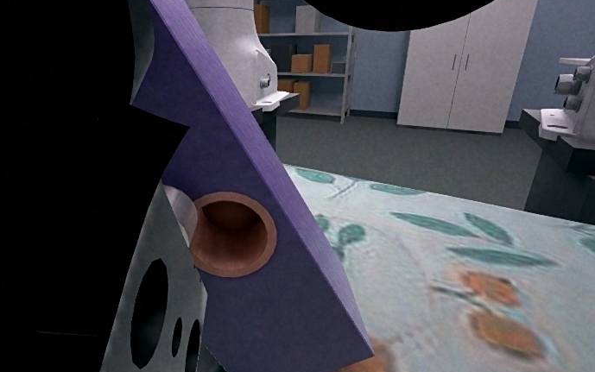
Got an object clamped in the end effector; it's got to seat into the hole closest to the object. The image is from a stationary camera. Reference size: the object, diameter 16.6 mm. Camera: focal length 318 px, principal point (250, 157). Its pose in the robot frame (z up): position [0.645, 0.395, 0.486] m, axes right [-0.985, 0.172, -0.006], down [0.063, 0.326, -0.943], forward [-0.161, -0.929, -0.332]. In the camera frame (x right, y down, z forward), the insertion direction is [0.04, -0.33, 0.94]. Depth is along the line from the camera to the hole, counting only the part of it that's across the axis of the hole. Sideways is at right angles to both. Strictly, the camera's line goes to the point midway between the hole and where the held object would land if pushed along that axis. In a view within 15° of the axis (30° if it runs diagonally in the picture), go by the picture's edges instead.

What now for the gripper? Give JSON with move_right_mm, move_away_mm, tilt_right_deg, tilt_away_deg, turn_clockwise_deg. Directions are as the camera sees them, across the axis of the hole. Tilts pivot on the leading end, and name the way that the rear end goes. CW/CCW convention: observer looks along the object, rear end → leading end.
{"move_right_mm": 16.7, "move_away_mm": 1.6, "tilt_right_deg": -1, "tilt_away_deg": -7, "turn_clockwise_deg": 0}

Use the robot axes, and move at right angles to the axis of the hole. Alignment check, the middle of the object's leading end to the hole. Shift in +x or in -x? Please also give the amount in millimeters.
-x, 15 mm

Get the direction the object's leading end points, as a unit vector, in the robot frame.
[-0.24, -0.96, 0.12]

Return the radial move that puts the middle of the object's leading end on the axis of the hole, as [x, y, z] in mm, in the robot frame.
[-14.6, 3.2, -7.7]

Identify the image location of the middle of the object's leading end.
(165, 212)

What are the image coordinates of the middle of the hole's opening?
(227, 236)

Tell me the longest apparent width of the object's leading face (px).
69 px

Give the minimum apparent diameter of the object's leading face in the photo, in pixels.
53 px

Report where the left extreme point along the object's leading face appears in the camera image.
(132, 200)

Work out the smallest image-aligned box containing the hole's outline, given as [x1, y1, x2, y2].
[186, 200, 267, 270]

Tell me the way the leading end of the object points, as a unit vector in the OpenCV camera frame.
[0.07, -0.44, 0.89]

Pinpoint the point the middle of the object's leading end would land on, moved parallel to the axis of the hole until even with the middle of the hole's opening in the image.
(166, 209)

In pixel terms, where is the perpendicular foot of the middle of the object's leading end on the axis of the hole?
(226, 239)

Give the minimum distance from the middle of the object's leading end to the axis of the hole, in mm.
17 mm
